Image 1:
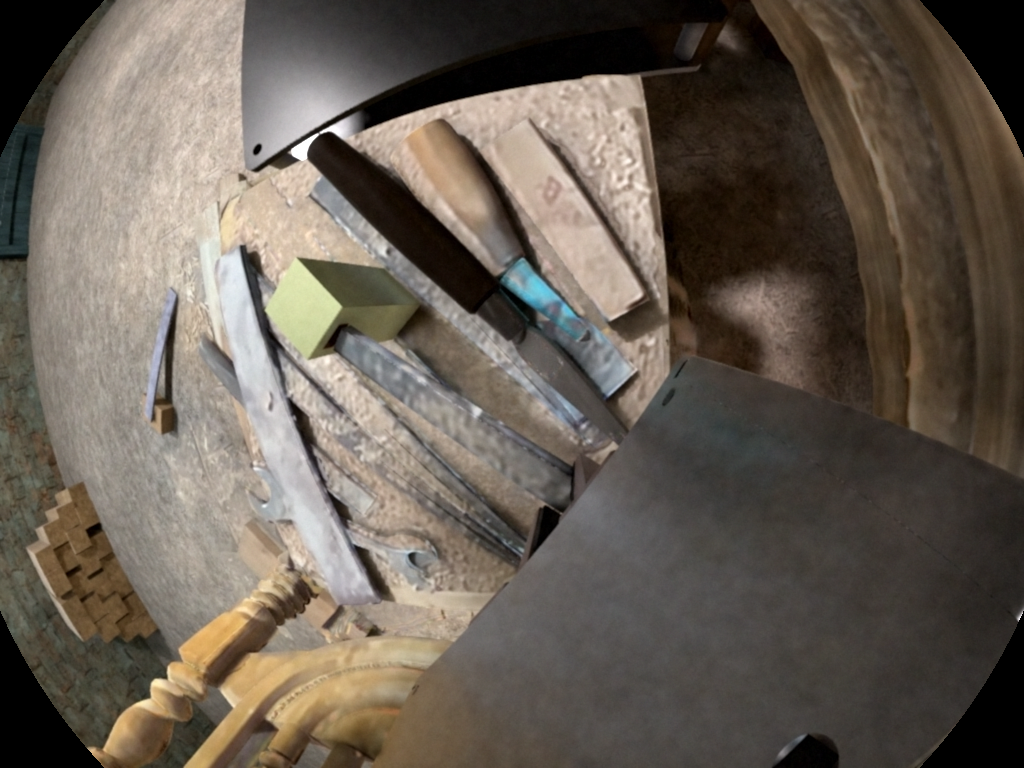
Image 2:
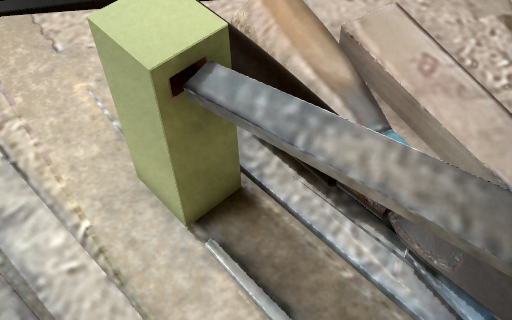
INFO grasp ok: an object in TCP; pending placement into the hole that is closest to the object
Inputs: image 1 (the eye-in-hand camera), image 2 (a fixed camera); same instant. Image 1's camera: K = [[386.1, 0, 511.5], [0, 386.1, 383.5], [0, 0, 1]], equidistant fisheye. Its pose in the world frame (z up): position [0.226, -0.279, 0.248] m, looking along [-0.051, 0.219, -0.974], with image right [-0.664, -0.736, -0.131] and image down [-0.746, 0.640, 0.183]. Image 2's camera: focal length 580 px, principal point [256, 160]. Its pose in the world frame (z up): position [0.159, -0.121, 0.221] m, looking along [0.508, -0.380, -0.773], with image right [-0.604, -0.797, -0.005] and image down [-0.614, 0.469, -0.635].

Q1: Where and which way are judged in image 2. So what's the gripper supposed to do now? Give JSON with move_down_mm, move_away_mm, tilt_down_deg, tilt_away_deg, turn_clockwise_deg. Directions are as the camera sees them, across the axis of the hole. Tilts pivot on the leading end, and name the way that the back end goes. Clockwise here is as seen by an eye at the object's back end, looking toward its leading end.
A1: {"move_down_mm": 1.3, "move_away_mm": -1.0, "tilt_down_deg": 11, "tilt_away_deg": -4, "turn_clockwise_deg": 12}

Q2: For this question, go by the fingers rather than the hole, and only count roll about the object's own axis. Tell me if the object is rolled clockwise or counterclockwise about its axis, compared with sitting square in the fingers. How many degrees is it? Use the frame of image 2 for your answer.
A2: counterclockwise, 14 deg
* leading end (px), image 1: [340, 336]
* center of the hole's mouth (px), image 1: [335, 336]
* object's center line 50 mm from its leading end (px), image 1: [420, 392]
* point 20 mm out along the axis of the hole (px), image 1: [362, 363]
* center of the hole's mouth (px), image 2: [189, 77]
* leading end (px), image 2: [197, 78]
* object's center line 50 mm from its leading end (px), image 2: [320, 138]
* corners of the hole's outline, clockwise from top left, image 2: [169, 78], [205, 56], [207, 75], [172, 97]
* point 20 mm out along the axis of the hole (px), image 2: [226, 107]
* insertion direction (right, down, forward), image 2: [-0.67, -0.57, 0.47]
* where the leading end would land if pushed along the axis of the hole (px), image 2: [192, 75]
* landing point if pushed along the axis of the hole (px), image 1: [337, 333]
